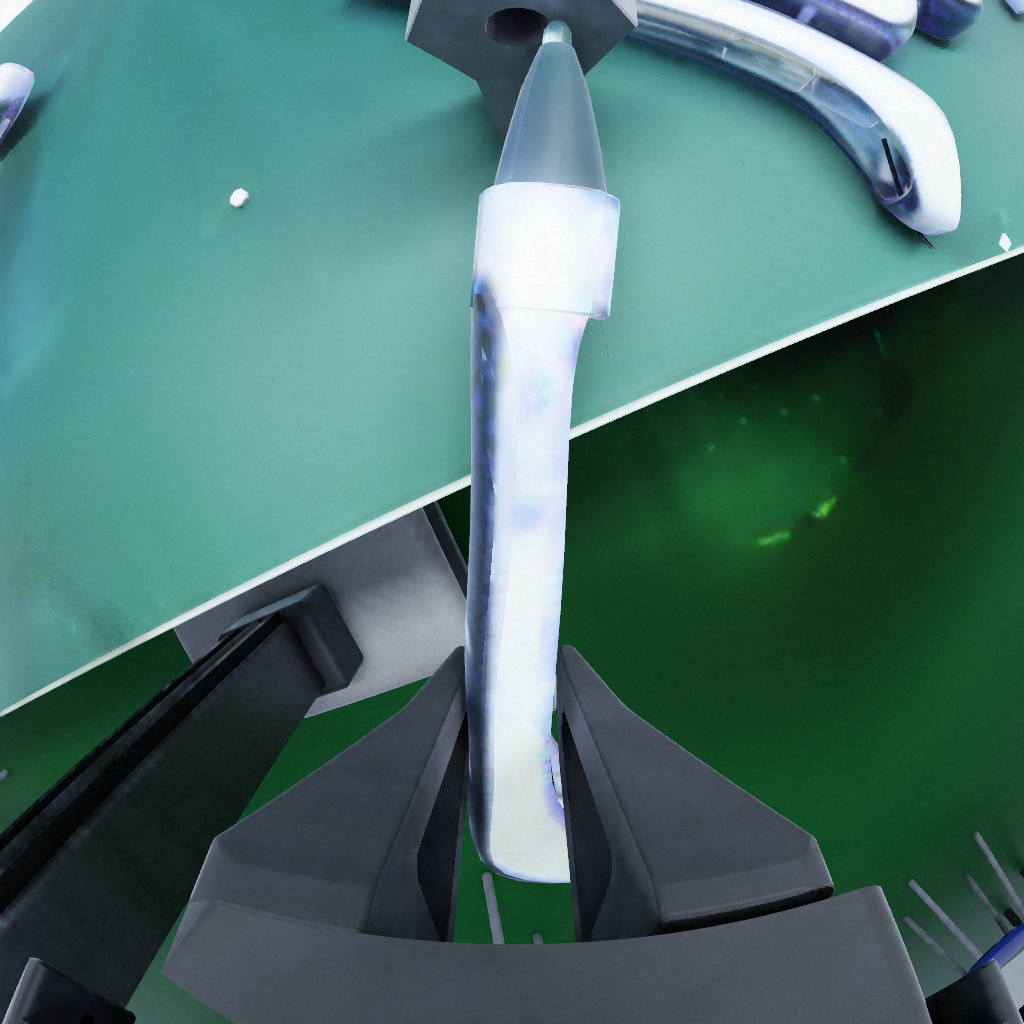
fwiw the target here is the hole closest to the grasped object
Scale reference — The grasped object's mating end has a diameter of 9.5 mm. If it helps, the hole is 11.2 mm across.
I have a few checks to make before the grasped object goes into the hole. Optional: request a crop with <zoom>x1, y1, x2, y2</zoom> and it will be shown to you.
<zoom>450, 10, 670, 230</zoom>
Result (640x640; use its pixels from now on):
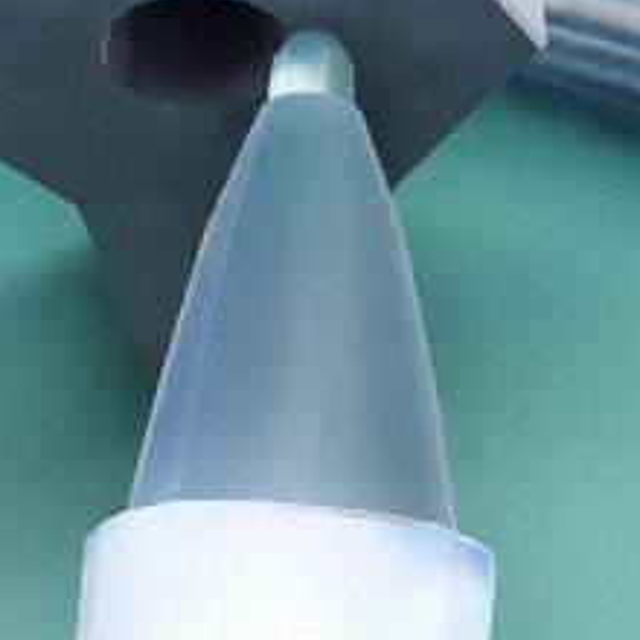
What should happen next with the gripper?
Swing the grasped object's back end 10 degrees nearer to the camera, pivoting on its leading end. Shift the grasped object 6.5 mm to the left and 4.2 mm further from the camera. Then slide it straight in.
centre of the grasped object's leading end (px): [312, 40]
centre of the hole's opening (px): [197, 52]
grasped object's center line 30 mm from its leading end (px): [308, 499]
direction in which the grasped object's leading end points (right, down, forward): [0.02, -0.94, -0.34]
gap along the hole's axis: 2.6 mm
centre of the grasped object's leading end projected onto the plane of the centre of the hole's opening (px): [312, 12]
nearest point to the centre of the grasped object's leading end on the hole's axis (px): [196, 81]
